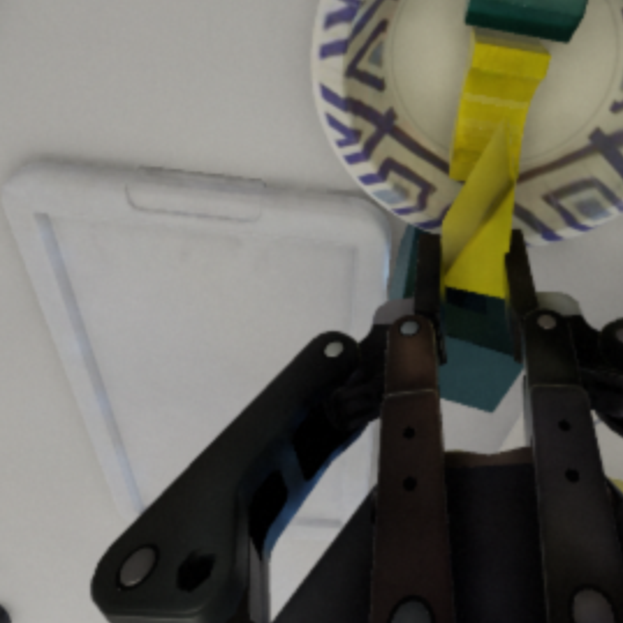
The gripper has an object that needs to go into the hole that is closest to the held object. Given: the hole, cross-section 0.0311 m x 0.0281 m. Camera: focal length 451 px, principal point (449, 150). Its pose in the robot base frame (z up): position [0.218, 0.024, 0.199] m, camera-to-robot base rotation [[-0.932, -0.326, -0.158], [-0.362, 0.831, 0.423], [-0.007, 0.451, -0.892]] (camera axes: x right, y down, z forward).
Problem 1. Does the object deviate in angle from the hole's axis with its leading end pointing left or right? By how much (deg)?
5 deg left

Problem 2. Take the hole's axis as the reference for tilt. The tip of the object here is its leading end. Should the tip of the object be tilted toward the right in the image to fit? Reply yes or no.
yes

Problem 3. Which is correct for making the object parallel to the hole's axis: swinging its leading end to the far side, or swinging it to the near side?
near side

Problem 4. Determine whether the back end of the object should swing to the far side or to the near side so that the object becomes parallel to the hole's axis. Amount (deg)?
15 deg to the far side

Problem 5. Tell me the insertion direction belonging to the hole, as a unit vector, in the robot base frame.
[0.00, 1.00, 0.00]

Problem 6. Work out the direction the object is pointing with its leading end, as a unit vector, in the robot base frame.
[0.00, 0.96, -0.27]

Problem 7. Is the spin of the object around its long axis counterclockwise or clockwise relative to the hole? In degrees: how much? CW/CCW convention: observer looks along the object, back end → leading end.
7 deg counterclockwise

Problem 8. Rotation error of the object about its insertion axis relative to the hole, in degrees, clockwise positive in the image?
-7

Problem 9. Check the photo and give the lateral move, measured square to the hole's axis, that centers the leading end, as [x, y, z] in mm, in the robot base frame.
[-0.3, 0.0, -8.5]

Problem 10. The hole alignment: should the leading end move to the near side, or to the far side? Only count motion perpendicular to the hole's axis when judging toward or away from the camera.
far side

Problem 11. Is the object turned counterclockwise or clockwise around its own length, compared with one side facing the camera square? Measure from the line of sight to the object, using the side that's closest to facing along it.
counterclockwise

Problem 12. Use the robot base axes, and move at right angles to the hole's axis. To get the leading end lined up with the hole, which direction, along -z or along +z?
-z
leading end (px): (471, 258)
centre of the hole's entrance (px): (454, 277)
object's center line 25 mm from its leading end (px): (498, 221)
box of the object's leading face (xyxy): [438, 221, 504, 299]
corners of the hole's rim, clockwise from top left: (426, 243), (484, 262), (486, 315), (419, 294)
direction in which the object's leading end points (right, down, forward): [-0.35, 0.68, 0.65]
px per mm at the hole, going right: 2.4
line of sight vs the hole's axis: 51 deg
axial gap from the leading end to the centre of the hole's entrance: 18.3 mm
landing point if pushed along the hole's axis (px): (453, 291)
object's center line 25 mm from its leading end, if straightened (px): (498, 207)
